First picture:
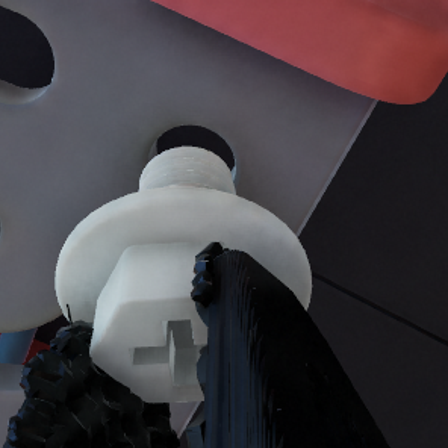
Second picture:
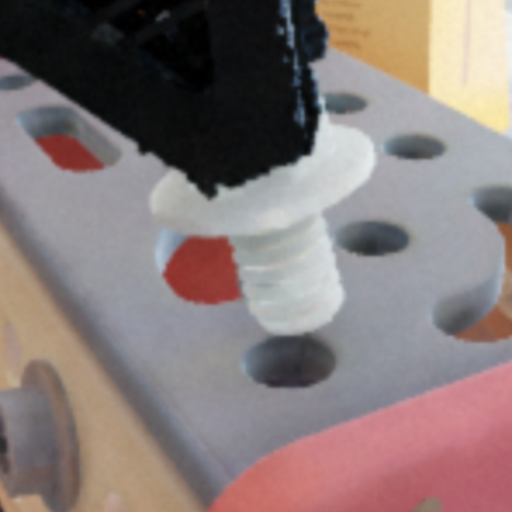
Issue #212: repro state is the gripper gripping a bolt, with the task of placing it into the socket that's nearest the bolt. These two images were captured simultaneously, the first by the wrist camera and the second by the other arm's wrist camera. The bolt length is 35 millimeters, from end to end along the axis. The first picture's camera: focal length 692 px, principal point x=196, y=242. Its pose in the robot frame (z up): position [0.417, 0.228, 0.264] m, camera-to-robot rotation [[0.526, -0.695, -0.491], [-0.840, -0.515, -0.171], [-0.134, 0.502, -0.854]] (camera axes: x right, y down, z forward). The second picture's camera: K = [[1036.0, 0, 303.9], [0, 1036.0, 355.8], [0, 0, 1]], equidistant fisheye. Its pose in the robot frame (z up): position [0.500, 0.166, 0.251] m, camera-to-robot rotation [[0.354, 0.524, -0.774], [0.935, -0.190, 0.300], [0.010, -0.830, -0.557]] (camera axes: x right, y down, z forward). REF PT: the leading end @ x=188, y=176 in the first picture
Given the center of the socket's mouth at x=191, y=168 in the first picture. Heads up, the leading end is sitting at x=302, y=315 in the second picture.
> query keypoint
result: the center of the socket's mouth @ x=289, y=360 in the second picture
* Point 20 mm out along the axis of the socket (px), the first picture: x=172, y=222
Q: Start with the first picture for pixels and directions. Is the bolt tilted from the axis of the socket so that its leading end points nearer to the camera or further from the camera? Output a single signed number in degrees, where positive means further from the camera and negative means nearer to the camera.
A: -10
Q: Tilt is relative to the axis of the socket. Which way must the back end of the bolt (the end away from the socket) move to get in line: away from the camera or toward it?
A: Toward it
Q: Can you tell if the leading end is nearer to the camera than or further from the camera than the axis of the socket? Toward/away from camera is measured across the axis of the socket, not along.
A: Nearer
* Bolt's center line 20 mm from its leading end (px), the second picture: x=271, y=202
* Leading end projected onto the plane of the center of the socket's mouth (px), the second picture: x=301, y=369
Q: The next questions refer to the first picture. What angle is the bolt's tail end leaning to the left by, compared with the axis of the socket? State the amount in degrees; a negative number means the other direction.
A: -10
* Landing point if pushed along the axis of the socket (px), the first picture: x=196, y=151
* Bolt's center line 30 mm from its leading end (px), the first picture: x=183, y=319
